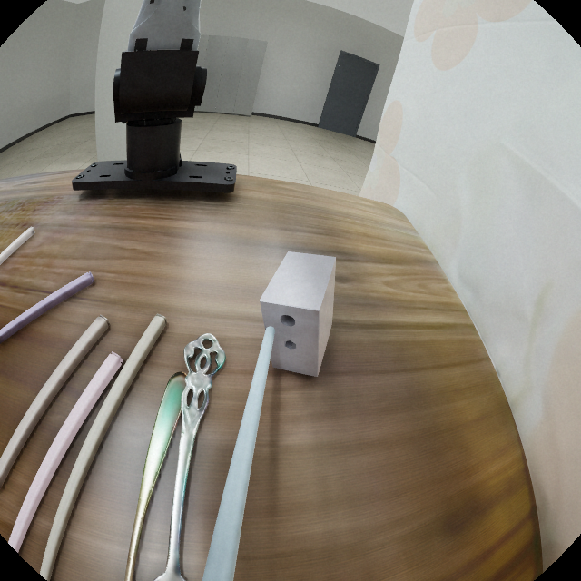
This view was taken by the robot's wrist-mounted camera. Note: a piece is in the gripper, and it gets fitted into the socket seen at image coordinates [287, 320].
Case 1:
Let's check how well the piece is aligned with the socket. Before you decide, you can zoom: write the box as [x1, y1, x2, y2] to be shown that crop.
[210, 280, 310, 380]
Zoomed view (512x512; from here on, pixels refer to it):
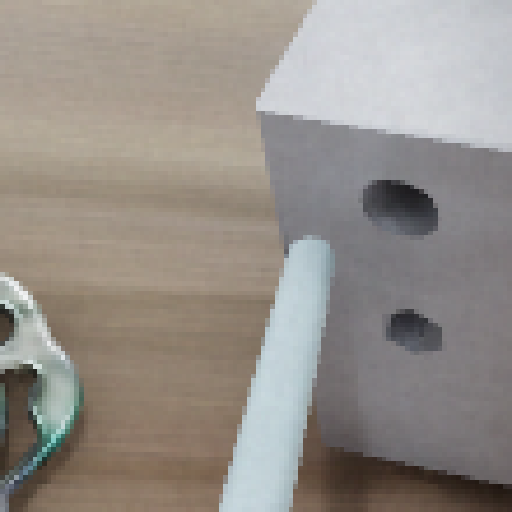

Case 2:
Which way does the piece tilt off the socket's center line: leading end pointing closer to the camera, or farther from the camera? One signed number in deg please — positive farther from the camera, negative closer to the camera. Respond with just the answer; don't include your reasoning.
+19

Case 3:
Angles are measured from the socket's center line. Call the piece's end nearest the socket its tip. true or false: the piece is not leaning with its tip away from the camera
false

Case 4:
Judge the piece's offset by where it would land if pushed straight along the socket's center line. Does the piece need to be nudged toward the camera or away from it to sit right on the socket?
Toward it

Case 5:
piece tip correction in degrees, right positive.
8

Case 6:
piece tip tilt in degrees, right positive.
-8

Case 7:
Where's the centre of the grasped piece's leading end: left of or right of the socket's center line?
left

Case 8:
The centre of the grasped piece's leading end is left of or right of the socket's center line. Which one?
left
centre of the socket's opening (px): (399, 209)
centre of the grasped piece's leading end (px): (312, 252)
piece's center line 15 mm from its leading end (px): (289, 354)
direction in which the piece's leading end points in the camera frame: [0.06, -0.42, 0.91]
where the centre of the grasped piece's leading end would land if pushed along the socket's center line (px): (330, 215)
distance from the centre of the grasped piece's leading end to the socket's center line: 7.2 mm
